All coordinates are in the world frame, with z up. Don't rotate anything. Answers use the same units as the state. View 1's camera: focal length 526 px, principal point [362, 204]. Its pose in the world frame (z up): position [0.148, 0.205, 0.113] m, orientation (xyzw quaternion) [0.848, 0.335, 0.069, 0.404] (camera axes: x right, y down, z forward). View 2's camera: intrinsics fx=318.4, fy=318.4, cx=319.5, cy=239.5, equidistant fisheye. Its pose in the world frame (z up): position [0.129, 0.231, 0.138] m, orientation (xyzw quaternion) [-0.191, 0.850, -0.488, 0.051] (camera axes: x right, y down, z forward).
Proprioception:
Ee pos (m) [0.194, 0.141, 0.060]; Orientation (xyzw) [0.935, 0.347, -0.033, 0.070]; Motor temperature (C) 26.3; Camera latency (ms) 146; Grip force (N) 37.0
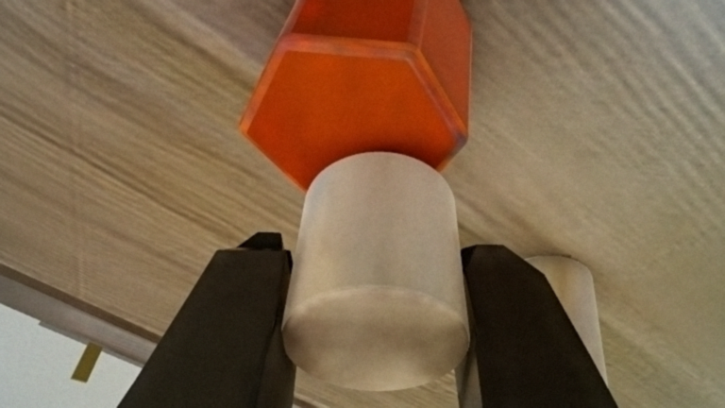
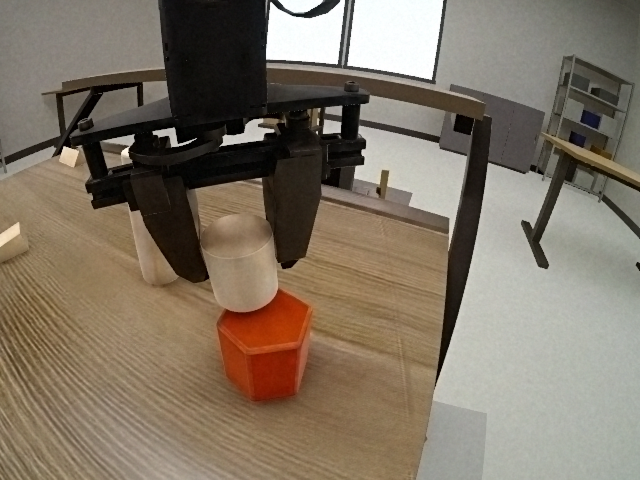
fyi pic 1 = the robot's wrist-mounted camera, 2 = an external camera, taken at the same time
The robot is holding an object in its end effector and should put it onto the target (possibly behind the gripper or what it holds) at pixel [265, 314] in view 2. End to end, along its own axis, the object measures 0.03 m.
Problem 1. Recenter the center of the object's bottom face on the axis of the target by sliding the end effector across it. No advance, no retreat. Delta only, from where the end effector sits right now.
[-0.014, 0.006, 0.000]

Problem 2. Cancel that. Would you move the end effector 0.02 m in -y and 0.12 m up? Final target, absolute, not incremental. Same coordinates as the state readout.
[0.194, 0.121, 0.180]
